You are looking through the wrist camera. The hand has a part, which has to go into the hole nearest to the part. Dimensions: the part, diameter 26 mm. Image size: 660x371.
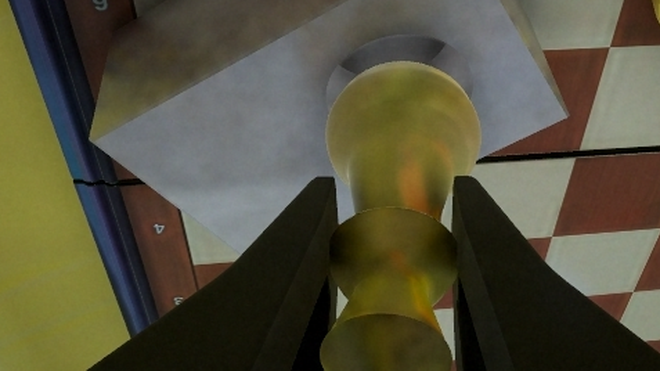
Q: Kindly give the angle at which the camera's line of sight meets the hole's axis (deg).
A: 42°
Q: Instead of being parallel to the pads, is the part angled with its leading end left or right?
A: Right
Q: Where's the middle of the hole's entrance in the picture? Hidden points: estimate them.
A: (400, 93)
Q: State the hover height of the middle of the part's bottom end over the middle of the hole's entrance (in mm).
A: 7.6 mm
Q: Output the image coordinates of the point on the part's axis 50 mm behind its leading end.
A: (386, 354)
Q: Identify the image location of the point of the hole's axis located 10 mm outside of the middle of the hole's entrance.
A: (407, 132)
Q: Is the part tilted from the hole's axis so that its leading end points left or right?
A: Right
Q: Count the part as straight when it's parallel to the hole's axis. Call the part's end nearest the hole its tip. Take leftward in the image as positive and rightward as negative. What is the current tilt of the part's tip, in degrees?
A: -9°
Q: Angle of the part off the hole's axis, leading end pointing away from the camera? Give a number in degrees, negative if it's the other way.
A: 11
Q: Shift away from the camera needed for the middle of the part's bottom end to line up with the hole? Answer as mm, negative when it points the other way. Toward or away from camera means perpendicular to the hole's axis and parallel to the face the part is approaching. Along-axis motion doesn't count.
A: 0.4
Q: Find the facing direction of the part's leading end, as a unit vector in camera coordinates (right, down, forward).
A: [0.05, -0.56, 0.83]
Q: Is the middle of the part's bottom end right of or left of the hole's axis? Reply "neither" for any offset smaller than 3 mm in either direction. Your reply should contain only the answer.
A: neither
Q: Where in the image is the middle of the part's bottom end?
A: (404, 121)
